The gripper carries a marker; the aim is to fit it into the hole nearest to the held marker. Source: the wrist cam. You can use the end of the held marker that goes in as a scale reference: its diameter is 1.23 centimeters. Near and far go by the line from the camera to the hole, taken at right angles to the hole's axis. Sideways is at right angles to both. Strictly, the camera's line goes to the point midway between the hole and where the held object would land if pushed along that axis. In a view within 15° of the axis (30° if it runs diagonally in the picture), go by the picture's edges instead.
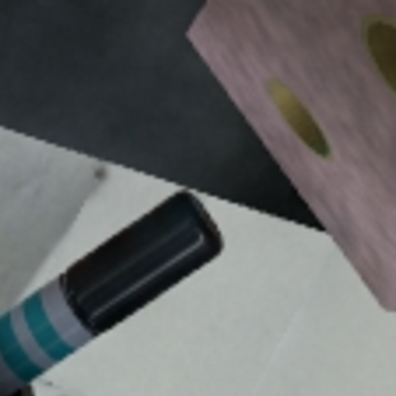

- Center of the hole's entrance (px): [299, 120]
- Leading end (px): [206, 217]
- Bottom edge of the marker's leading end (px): [227, 248]
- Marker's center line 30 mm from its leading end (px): [61, 317]
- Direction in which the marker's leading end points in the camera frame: [0.82, -0.58, -0.06]
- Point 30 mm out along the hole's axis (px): [156, 226]
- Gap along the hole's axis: 22.0 mm
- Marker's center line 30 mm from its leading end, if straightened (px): [56, 329]
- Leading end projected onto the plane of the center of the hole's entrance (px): [309, 140]
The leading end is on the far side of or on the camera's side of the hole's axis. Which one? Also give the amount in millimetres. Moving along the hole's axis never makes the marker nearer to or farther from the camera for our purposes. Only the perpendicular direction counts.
Unclear from this view: somewhere between 6.0 mm to the camera's side and 5.0 mm to the far side. A closer look or another angle would help.
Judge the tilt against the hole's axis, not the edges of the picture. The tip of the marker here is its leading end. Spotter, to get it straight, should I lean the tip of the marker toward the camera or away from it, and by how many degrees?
Away from the camera, 16°
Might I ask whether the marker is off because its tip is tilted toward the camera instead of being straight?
Yes
